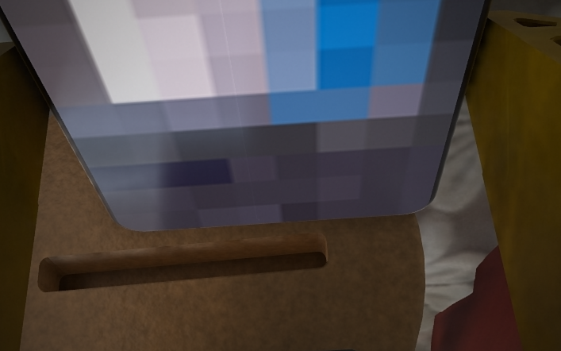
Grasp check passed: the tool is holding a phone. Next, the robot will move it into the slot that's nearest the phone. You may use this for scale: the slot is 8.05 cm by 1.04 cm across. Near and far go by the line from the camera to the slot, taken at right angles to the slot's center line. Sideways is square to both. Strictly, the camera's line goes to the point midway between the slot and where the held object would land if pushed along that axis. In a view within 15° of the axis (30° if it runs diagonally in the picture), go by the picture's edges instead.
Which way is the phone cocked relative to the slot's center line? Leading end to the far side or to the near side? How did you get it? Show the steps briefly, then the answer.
If it were straight, the phone would be seen about 23° from end-on
It's seen about 29° from end-on
Its rear end leans 29 - 23 = 6° to the far side, so its leading end points to the near side
Final answer: near side
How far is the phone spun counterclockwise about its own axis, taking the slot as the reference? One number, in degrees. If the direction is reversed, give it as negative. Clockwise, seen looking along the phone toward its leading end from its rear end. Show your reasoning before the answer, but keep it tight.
Across its leading end, its midline runs from (132, 223) to (415, 204)
Matched to the slot, that would run from (132, 225) to (414, 202)
So it's rolled about 1° clockwise
Final answer: -1
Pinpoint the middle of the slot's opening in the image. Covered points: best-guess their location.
(182, 262)
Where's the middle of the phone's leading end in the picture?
(273, 214)
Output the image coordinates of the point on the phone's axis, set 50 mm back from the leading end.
(258, 82)
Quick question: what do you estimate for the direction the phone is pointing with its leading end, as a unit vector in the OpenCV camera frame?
[0.03, 0.54, 0.84]
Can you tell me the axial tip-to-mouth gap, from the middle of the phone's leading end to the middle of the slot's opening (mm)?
23.5 mm
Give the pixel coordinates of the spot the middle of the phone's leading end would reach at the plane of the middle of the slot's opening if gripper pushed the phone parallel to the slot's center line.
(279, 247)
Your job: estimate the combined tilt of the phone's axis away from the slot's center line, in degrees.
6 deg
